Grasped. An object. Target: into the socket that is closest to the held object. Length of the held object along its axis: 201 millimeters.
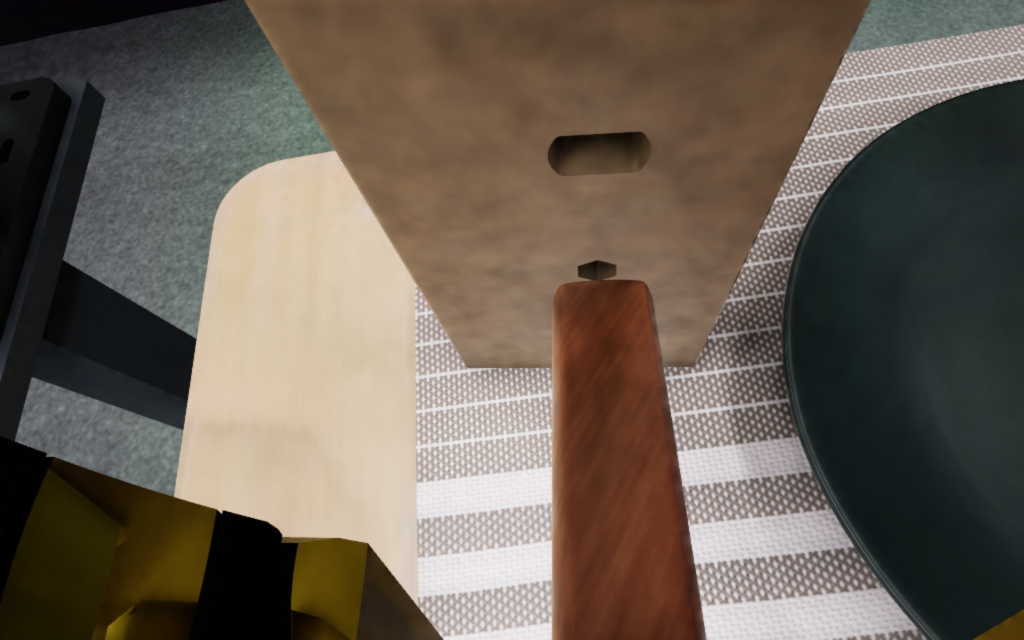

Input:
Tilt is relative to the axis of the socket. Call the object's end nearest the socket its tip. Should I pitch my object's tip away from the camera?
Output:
No.
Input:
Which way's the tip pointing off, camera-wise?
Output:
Away from the camera.
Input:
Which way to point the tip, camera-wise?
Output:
Toward the camera.
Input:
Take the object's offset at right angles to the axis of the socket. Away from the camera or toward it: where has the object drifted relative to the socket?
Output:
Away from it
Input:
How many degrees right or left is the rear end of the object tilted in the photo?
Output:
2° right.
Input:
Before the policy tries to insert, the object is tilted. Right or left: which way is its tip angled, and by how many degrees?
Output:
Left, 2 degrees
